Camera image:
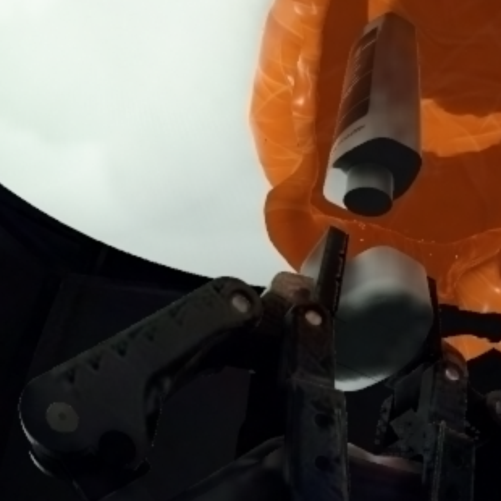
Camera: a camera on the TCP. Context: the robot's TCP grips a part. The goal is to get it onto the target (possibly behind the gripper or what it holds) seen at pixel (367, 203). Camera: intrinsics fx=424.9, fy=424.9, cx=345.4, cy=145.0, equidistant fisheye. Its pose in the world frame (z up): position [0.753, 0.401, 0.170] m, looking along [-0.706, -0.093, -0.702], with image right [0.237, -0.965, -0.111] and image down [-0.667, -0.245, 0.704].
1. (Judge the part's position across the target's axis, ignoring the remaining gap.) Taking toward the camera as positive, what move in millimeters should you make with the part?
5.3 mm

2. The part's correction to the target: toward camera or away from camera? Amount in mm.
Toward camera, 5.3 mm.

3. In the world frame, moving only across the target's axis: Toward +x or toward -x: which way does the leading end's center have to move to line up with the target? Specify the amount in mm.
+x, 4.6 mm

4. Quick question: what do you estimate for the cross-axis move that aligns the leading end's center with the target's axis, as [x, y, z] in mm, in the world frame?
[4.6, 3.6, 0.0]

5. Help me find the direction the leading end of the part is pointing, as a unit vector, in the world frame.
[-0.44, -0.05, -0.90]

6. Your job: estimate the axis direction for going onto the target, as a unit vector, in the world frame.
[0.00, 0.00, -1.00]

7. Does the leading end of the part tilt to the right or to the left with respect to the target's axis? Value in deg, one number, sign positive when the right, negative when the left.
-3

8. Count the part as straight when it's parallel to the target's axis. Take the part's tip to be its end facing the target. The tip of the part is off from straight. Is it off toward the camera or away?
away

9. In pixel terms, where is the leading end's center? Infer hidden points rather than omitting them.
[365, 302]

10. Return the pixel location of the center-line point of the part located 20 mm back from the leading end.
[364, 345]

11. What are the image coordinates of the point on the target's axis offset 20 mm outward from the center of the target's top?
[362, 249]

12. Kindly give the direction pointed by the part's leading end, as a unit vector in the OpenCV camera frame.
[0.05, -0.32, 0.94]

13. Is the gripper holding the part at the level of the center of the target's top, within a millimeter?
No

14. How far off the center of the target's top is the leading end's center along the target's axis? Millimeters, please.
36.8 mm

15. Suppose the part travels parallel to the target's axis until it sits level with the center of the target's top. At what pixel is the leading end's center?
[373, 212]

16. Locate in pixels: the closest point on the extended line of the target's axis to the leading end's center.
[358, 294]
